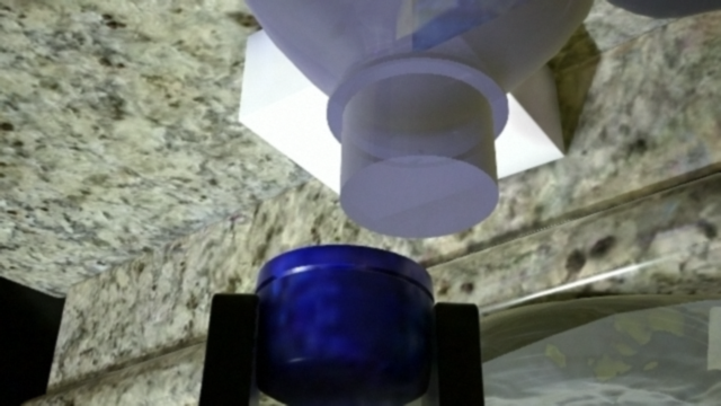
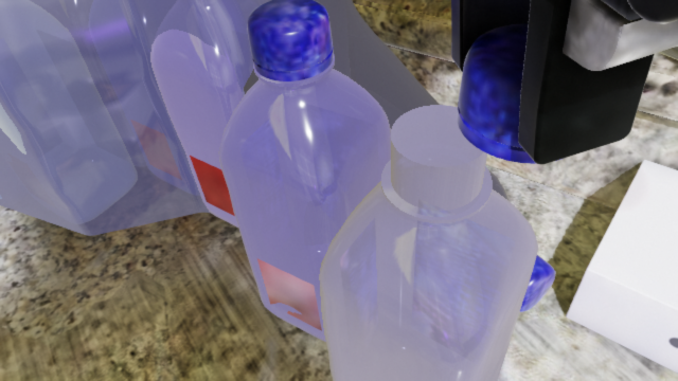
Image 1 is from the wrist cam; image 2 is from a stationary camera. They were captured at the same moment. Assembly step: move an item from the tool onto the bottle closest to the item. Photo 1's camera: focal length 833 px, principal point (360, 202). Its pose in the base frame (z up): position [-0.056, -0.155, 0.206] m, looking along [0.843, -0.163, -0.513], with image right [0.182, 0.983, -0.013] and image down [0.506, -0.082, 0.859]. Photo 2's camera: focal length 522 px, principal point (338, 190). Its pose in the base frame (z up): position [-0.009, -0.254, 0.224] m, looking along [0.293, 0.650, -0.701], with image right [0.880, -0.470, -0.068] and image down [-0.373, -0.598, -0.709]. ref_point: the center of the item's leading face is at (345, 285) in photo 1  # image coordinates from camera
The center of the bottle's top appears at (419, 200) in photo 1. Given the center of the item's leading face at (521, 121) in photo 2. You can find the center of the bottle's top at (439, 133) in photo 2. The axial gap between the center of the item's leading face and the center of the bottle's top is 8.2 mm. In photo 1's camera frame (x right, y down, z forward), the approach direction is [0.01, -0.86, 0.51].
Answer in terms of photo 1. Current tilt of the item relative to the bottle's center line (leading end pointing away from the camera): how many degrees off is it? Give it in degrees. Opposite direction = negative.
0

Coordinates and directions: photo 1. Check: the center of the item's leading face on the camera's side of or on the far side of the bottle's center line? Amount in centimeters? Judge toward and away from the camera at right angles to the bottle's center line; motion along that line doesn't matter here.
1.5 cm to the far side

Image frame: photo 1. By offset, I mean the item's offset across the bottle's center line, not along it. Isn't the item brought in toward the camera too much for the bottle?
No

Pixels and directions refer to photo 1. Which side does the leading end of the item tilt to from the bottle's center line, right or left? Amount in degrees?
1° right
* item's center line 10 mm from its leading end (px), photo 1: (342, 339)
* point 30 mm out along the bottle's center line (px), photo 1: (423, 378)
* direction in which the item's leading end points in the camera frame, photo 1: [0.03, -0.86, 0.51]
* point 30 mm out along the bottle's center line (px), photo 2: (448, 28)
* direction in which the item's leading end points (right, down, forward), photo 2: [0.06, 0.70, 0.71]
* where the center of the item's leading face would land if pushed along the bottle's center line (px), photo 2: (515, 147)
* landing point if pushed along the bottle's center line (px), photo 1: (346, 243)

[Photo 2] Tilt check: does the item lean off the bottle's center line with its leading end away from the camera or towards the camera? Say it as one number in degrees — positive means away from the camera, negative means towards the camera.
+1

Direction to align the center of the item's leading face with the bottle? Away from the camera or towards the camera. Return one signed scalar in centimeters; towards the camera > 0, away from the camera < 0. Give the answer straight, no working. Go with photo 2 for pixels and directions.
-0.2

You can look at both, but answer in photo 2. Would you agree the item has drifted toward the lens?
Yes
